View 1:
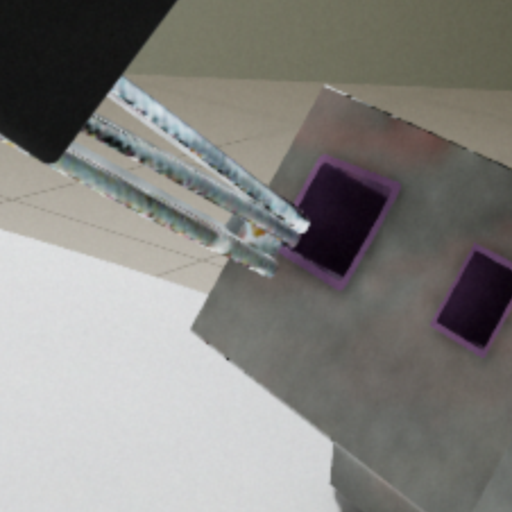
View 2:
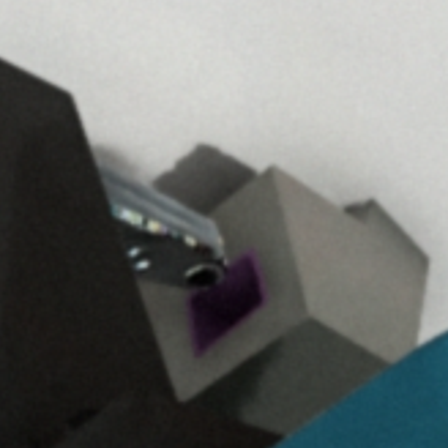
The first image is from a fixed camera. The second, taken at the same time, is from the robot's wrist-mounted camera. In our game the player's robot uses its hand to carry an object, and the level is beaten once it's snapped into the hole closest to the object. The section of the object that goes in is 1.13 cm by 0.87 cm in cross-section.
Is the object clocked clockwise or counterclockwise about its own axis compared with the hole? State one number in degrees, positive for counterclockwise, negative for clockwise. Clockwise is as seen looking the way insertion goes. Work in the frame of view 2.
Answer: -4

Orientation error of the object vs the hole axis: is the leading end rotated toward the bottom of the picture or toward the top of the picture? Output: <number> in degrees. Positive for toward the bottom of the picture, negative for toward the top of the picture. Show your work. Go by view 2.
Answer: Leading end at [217, 266]
10 mm back along its center line: [167, 244]
If it were straight, that would be at [169, 238]
The difference has a component of 6.9 px toward the bottom of the picture
At about 6.9 px/mm, that's 6.9 / 6.9 = 1.0 mm
Its tail end leans asin(1.0 / 10) = 6° that way, so its leading end points toward the top of the picture
=> -6

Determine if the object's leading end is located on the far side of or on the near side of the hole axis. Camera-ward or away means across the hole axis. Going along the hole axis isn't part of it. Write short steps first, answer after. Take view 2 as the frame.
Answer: View 2: leading end at [217, 266], hole at [225, 302]
View 1: leading end at [286, 243], hole at [334, 216]
Let g be the gap along the axis, d the offset away from view 2's camera, and s the offset downward in view 2
s ≈ -4.1 mm
In view 2 it looks 3.7 mm out along the axis: 0.78 g + 0.62 d + 0.01 s = 3.7
In view 1 it looks 3.0 mm out along the axis: 0.81 g - 0.33 d - 0.48 s = 3.0
Solving: g = 2.5 mm, d = 2.9 mm
=> Far side
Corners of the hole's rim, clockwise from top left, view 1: [326, 155], [393, 189], [342, 283], [278, 243]
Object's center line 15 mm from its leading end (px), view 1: [183, 178]
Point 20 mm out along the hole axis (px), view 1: [183, 135]
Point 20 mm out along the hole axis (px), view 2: [127, 246]
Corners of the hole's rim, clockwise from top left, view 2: [189, 298], [251, 251], [264, 305], [198, 352]
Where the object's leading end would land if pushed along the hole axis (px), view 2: [228, 272]
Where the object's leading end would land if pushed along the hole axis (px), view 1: [303, 252]

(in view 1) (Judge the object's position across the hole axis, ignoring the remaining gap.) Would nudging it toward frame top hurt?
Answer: No
